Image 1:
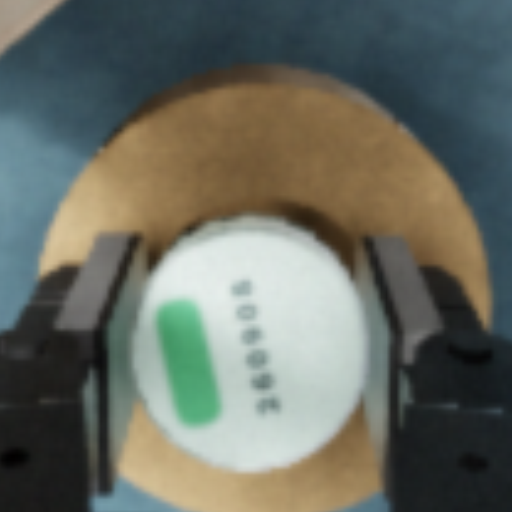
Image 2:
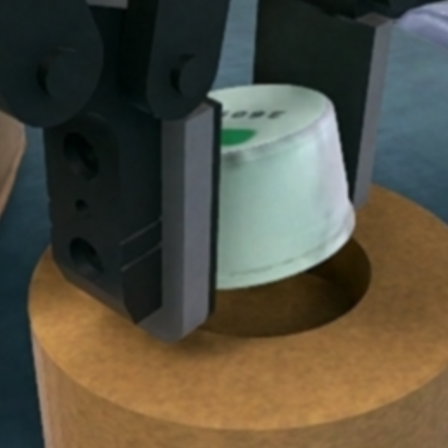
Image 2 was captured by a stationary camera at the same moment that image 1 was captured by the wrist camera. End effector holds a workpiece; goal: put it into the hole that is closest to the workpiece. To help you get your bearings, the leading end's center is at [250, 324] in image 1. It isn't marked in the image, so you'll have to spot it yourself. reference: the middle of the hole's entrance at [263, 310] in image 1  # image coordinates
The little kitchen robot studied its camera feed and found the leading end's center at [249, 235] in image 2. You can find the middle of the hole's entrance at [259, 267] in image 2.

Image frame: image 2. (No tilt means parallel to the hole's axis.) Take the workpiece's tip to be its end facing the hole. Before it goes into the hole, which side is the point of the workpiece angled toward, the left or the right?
It's angled toward the right.
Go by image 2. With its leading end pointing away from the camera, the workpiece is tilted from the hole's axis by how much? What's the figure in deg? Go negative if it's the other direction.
-6
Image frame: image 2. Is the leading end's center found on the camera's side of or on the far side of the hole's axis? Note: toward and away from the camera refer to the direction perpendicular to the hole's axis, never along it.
camera's side
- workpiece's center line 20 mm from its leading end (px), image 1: [248, 349]
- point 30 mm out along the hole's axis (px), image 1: [269, 388]
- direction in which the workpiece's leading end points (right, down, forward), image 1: [0.02, 0.07, 1.00]
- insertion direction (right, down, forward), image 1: [-0.01, -0.12, 0.99]
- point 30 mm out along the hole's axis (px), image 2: [260, 99]
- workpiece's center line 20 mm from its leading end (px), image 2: [228, 118]
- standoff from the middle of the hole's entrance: 7.0 mm
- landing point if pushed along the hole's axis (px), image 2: [249, 272]
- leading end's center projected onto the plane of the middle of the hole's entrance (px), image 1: [250, 309]
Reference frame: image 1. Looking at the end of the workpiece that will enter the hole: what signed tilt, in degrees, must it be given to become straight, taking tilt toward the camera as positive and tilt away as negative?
11°
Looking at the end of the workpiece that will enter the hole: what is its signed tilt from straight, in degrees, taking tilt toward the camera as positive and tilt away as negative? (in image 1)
-11°
